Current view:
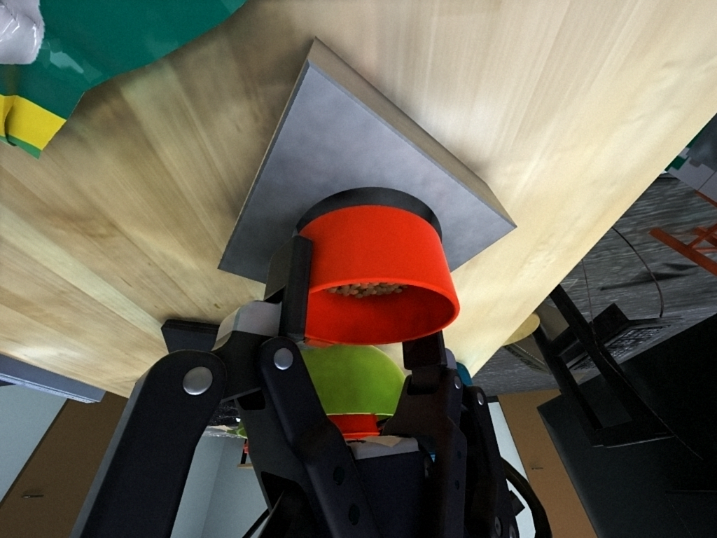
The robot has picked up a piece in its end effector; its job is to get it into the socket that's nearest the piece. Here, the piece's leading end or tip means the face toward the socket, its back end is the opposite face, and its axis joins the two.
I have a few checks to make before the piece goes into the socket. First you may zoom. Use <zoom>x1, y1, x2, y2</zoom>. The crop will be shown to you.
<zoom>250, 90, 580, 420</zoom>
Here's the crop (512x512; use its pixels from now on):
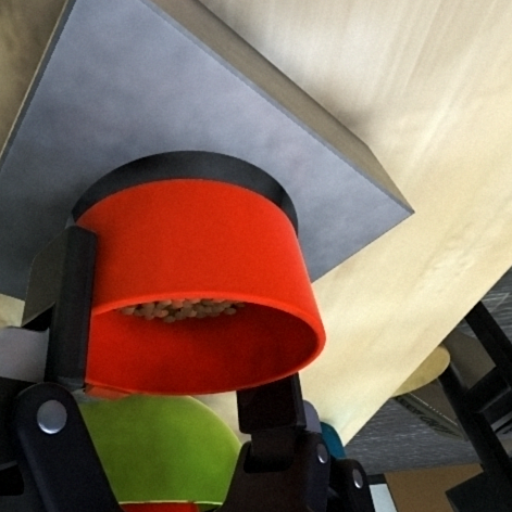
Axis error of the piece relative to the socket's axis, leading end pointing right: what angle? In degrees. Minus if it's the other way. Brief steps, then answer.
Leading end at [180, 260]
30 mm back along its center line: [184, 347]
If it were straight, that would be at [189, 340]
The difference has a component of 5.2 px left
At about 3.61 px/mm, that's 5.2 / 3.61 = 1.4 mm
Its back end leans asin(1.4 / 30) = 3° that way, so its leading end points right
Answer: 3
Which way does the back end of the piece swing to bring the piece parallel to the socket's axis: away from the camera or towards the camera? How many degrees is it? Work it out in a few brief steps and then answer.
Leading end at [180, 260]
30 mm back along its center line: [184, 347]
If it were straight, that would be at [189, 340]
The difference has a component of 8.1 px away from the camera
At about 1.86 px/mm, that's 8.1 / 1.86 = 4.4 mm
Its back end leans asin(4.4 / 30) = 8° that way, so its leading end points towards the camera
Answer: 8 degrees towards
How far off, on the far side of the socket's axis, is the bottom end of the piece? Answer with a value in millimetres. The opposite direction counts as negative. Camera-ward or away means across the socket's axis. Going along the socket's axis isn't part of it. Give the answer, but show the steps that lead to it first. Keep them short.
Leading end at [180, 260], socket at [181, 252]
Gap along the axis ≈ 7.6 mm
Pushed straight in, it lands at [179, 243]
Its miss has a component of 9.6 px towards the camera
Scale that way ≈ 2.07 px/mm
Offset = 9.6 / 2.07 = 4.6 mm
Answer: -4.6
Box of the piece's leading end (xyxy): [66, 177, 296, 310]
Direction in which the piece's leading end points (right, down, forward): [-0.02, -0.85, 0.53]
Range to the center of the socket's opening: 13.5 cm
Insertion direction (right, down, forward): [-0.06, -0.76, 0.65]
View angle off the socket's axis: 46 degrees
